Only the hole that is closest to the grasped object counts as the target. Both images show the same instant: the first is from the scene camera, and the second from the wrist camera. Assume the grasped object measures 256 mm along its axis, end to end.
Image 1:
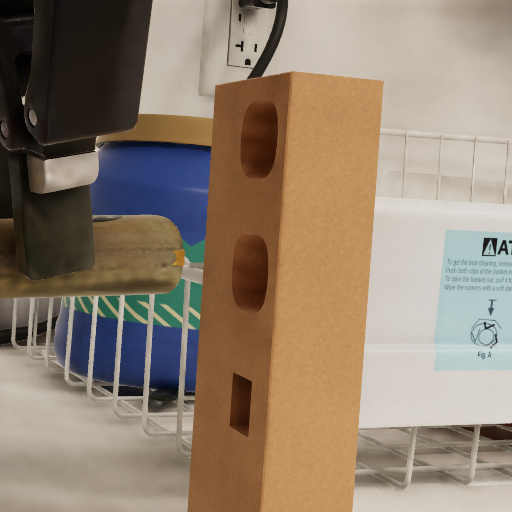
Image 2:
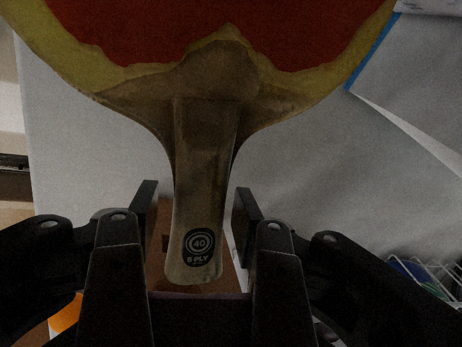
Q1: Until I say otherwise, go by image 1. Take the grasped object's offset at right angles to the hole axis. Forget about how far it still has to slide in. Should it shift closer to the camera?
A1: No
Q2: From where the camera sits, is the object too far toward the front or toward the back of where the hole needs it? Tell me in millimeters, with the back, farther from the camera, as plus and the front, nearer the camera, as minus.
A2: -2.5 mm
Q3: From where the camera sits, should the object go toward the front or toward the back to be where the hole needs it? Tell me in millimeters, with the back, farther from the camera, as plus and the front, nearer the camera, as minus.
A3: +2.5 mm
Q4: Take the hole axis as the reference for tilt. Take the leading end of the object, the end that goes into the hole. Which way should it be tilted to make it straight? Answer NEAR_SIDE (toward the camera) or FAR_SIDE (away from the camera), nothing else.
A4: NEAR_SIDE
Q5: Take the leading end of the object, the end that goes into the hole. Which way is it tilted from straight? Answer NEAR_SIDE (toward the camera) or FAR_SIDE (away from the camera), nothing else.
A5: FAR_SIDE
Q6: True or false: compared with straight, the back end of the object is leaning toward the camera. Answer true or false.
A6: true
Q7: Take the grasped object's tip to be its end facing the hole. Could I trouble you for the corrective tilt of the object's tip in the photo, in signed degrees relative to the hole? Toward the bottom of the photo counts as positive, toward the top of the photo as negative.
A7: +4°
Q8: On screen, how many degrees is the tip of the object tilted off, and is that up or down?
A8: 4°, up
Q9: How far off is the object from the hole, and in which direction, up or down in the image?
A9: 4.9 mm up
